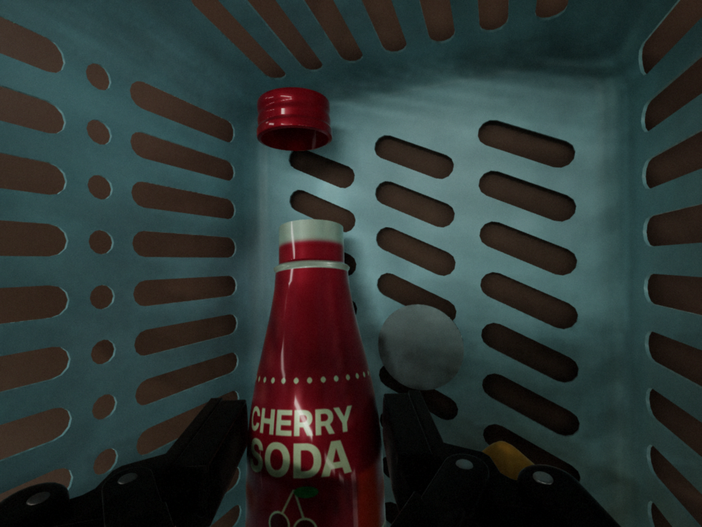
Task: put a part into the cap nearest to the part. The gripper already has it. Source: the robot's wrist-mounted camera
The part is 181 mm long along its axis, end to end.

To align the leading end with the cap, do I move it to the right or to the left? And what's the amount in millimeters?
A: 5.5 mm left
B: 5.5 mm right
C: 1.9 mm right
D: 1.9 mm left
A

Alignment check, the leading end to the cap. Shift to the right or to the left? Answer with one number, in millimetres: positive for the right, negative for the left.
-5.5

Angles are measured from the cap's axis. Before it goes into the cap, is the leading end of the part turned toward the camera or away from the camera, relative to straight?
away

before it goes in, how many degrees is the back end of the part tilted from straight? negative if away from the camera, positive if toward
+10°

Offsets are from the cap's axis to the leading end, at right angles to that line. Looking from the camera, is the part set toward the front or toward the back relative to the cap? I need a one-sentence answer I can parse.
It is set toward the back.

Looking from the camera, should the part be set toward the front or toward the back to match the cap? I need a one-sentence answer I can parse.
It should be set toward the front.
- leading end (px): [311, 228]
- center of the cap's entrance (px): [295, 140]
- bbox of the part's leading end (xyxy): [278, 219, 343, 237]
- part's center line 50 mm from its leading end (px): [313, 342]
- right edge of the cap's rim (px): [329, 140]
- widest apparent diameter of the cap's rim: 68 px
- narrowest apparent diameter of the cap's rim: 23 px
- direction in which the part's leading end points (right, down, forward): [-0.04, -0.98, 0.18]
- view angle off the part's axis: 74°
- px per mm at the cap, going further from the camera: 0.8
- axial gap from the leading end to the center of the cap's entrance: 38.6 mm
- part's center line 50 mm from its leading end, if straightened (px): [315, 340]
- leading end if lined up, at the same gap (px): [298, 228]
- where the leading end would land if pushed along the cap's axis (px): [307, 143]
